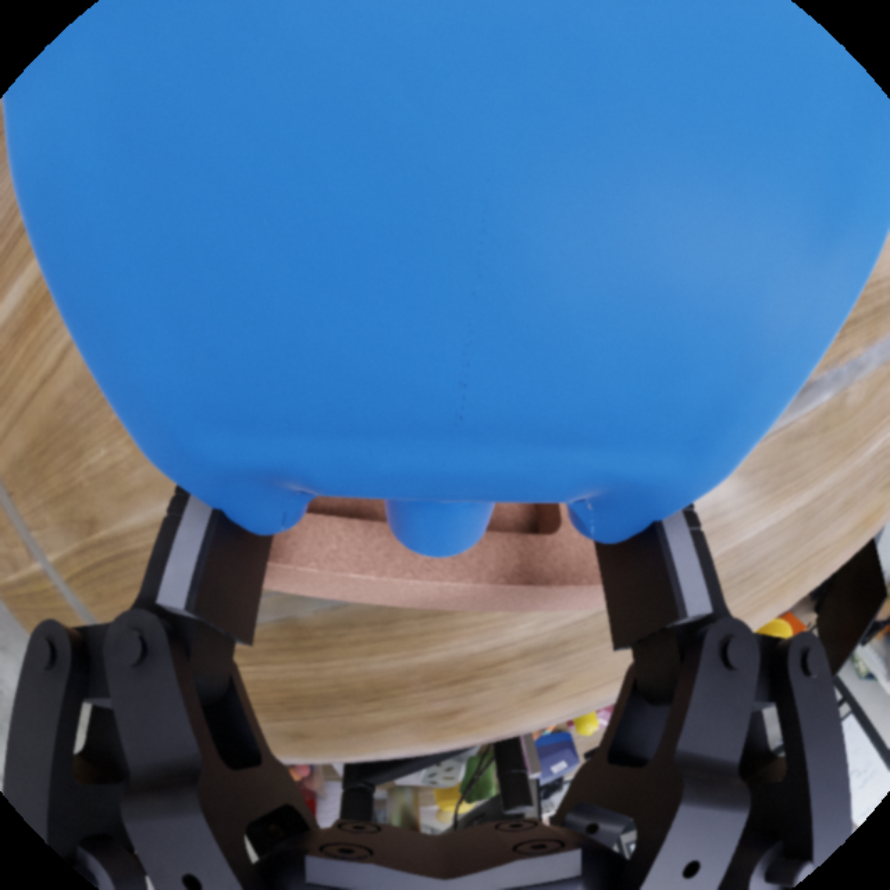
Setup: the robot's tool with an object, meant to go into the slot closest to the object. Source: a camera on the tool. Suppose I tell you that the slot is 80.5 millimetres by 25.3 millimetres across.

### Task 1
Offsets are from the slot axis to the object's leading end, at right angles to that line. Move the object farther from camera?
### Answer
Yes
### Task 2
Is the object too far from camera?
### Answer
No
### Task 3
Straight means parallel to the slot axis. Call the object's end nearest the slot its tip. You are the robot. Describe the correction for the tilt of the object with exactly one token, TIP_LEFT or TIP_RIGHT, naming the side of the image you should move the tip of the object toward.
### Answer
TIP_LEFT
